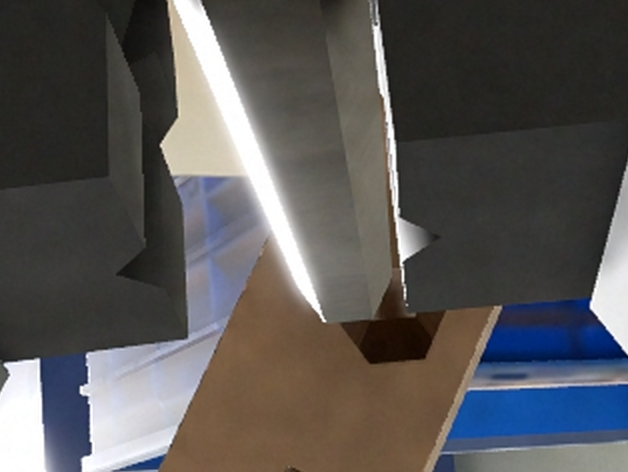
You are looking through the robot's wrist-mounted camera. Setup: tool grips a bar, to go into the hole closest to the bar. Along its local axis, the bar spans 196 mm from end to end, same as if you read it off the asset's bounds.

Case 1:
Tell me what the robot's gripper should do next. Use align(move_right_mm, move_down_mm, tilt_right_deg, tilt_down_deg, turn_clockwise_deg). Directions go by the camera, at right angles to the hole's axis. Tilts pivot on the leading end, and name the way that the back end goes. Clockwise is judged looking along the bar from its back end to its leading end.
align(4.6, 1.6, -1, -1, 0)
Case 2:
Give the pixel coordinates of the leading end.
(345, 280)
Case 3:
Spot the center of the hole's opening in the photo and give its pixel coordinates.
(391, 315)
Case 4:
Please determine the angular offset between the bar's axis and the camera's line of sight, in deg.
9.9°
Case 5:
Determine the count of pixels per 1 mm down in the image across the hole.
8.6
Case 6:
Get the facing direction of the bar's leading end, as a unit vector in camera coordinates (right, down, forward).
[0.04, 0.26, 0.97]
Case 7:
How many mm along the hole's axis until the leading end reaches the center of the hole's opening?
Hard to tell when looking along the axis: roughly 10 to 29 mm. A side view would help.
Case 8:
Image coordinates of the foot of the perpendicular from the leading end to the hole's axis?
(388, 294)
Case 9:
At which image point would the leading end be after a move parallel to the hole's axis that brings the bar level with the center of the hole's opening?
(351, 302)
